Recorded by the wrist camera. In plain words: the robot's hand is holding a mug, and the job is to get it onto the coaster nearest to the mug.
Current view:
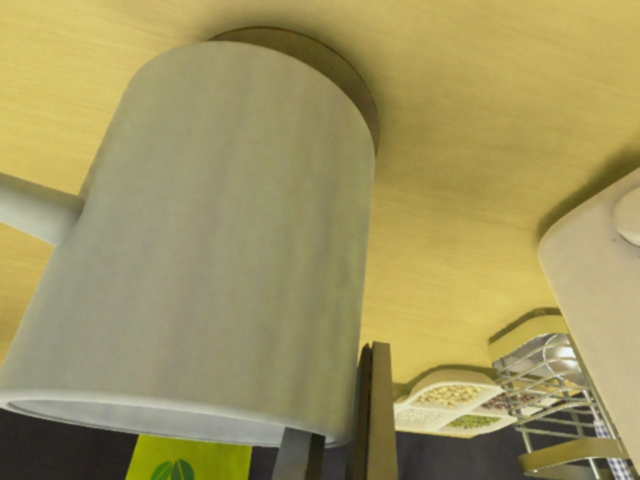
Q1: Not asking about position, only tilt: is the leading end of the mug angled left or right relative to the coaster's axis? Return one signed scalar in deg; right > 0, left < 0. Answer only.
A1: 1

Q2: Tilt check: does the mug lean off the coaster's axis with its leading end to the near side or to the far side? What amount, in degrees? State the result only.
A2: 8° to the near side

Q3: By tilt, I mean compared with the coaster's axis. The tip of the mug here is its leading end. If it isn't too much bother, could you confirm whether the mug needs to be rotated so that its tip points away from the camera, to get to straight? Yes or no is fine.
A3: Yes

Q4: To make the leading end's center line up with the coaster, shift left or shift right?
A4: right

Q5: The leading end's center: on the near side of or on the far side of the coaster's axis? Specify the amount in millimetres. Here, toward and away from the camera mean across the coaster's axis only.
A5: 19.8 mm to the near side

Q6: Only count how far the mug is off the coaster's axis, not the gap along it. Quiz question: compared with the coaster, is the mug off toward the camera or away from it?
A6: Toward it

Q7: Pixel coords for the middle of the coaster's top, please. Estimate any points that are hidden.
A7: (273, 142)

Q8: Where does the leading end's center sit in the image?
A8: (252, 158)

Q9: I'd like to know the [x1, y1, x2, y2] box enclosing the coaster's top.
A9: [165, 28, 379, 216]

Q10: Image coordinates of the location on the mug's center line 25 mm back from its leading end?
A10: (238, 213)

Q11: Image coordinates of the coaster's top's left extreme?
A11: (163, 114)

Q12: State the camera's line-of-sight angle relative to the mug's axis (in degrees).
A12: 47

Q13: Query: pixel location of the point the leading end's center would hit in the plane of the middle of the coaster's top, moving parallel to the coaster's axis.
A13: (265, 101)
